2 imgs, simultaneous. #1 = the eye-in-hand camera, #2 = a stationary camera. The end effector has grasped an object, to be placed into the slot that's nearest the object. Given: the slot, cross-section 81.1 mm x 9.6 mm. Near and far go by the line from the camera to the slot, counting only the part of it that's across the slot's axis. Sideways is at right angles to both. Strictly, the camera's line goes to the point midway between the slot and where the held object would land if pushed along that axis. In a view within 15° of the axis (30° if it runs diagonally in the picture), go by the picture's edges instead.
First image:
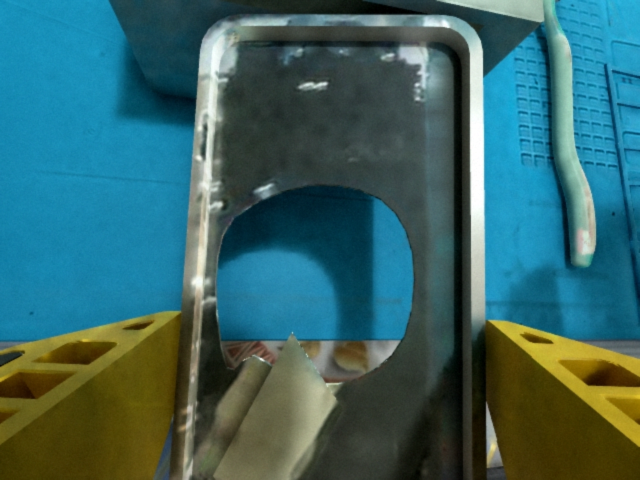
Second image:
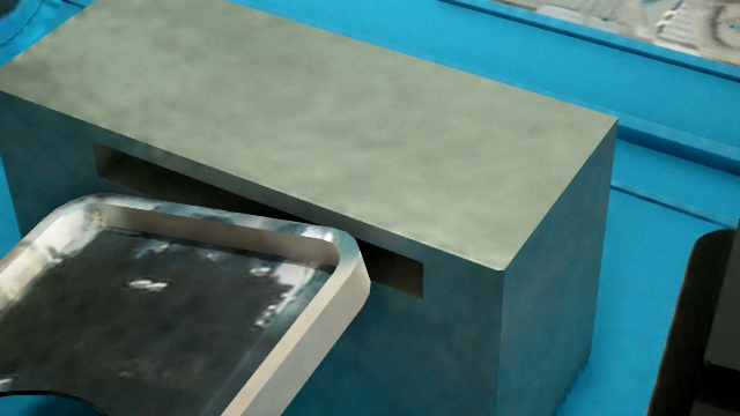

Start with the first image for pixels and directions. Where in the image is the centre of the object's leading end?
(339, 24)

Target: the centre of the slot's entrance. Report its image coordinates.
(352, 12)

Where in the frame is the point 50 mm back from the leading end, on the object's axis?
(334, 190)

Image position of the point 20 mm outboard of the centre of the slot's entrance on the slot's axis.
(351, 73)

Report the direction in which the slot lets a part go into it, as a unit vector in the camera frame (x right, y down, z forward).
[0.04, -0.99, 0.17]

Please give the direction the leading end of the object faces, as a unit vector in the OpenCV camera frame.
[0.04, -0.99, 0.10]

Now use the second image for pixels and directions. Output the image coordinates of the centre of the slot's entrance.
(249, 216)

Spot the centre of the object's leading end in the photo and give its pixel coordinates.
(222, 224)

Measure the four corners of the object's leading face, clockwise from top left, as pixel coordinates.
(95, 190), (355, 231), (366, 263), (109, 218)

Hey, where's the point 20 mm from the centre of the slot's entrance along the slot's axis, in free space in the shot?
(190, 273)

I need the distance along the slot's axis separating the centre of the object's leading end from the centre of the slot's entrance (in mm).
4.2 mm

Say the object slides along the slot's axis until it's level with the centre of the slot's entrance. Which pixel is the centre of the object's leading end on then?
(234, 213)

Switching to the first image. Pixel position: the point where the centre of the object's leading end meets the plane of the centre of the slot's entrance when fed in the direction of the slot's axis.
(340, 12)

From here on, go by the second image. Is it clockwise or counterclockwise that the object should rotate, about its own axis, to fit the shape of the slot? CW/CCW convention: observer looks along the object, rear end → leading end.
clockwise

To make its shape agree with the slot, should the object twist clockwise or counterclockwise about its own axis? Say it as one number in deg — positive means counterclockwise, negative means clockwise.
-13

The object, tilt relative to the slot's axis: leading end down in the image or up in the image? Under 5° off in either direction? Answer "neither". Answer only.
neither

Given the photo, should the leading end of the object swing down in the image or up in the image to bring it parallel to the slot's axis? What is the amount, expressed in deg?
down, 3°

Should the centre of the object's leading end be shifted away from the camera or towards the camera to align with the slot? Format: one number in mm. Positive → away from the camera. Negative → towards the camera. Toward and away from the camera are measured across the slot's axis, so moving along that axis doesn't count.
-2.8

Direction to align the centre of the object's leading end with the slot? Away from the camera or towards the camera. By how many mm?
towards, 2.8 mm

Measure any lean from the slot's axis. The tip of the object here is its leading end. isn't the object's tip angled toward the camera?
yes

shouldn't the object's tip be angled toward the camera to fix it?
no
